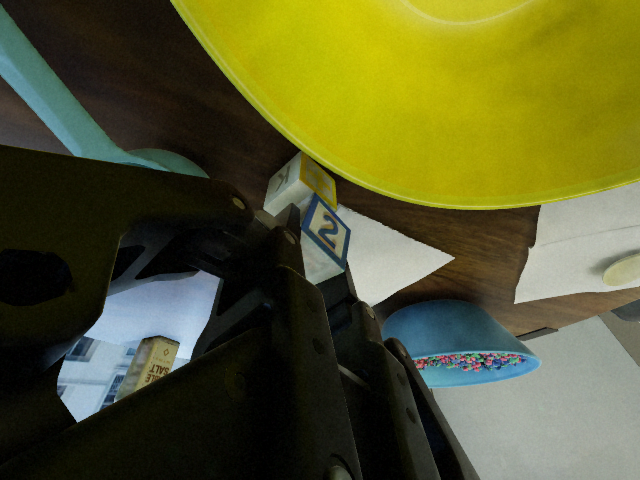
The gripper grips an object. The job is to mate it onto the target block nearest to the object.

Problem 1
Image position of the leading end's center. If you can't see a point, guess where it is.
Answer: (314, 224)

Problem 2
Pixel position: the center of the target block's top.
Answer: (300, 210)

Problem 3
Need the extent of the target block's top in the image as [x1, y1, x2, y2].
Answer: [261, 178, 338, 235]

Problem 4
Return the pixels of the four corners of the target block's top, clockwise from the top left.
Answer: (261, 209), (298, 178), (338, 211), (301, 235)

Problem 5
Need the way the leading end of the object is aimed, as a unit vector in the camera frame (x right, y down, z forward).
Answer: [0.20, -0.64, 0.74]

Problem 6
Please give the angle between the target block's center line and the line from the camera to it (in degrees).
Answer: 43

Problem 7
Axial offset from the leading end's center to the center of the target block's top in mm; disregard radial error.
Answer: 6.0 mm

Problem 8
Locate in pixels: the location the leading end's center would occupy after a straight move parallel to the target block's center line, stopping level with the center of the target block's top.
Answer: (314, 217)

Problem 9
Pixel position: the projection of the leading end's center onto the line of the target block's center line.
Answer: (299, 218)

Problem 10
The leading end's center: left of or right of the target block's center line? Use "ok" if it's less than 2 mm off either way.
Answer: right

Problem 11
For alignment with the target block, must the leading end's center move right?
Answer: no

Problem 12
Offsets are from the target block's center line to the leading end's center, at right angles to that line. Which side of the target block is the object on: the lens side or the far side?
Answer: the far side

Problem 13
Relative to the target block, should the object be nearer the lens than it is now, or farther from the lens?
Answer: Nearer

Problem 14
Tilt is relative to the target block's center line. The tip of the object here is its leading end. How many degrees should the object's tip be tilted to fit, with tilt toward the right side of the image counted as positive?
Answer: -12°

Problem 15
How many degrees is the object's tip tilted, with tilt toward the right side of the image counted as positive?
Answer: 12°

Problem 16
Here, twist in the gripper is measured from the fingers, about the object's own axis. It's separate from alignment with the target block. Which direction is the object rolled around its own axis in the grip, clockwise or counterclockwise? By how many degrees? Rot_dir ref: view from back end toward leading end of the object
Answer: 1° counterclockwise

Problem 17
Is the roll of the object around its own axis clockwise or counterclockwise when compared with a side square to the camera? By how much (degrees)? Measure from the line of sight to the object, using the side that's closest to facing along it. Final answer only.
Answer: 29° clockwise

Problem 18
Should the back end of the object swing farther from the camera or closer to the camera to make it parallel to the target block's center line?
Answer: farther

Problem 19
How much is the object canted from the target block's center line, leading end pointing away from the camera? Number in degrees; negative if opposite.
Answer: 8
